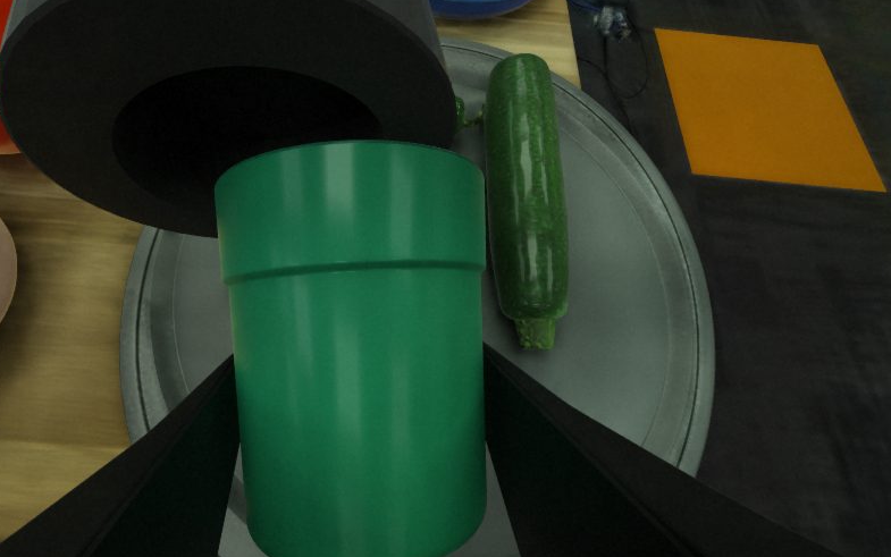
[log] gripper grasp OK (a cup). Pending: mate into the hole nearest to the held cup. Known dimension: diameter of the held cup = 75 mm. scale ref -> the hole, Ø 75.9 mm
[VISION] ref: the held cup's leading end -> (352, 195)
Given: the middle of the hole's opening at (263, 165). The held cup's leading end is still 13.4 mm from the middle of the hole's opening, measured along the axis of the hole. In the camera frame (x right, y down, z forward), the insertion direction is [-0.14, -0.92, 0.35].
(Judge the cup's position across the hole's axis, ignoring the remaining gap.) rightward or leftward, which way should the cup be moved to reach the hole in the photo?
leftward

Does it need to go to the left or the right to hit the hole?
left

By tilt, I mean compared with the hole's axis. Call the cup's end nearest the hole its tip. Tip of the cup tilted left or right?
Right

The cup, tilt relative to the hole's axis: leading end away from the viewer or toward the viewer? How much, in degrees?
toward, 11°

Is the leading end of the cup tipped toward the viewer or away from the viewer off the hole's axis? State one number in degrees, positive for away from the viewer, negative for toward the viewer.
-11
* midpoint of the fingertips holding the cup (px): (356, 354)
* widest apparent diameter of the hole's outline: 276 px
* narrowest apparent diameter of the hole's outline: 152 px
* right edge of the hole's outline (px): (386, 158)
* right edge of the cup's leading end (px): (473, 193)
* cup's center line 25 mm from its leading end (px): (356, 280)
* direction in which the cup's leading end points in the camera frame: [-0.06, -0.98, 0.18]
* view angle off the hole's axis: 57°
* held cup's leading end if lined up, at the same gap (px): (265, 205)
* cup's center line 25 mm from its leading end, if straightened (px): (363, 276)
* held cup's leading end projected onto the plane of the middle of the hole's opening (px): (346, 157)
